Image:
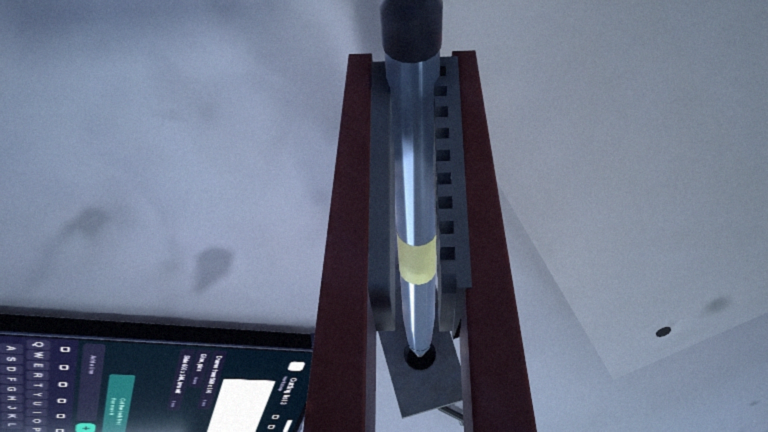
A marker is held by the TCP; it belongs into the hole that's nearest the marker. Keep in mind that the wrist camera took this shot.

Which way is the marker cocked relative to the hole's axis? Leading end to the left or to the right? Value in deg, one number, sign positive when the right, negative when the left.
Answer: 0
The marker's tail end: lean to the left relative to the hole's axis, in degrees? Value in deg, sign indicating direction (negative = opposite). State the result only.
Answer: 0
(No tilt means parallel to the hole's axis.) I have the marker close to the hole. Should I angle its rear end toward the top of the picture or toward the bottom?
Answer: Bottom
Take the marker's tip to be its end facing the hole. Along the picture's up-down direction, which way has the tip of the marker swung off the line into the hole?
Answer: Downward
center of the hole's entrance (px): [419, 353]
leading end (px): [419, 353]
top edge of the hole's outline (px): [419, 337]
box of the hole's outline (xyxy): [403, 337, 435, 370]
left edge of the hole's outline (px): [403, 353]
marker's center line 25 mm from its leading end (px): [418, 317]
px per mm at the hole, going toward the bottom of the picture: 3.3
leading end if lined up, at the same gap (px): [419, 353]
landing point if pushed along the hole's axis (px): [420, 354]
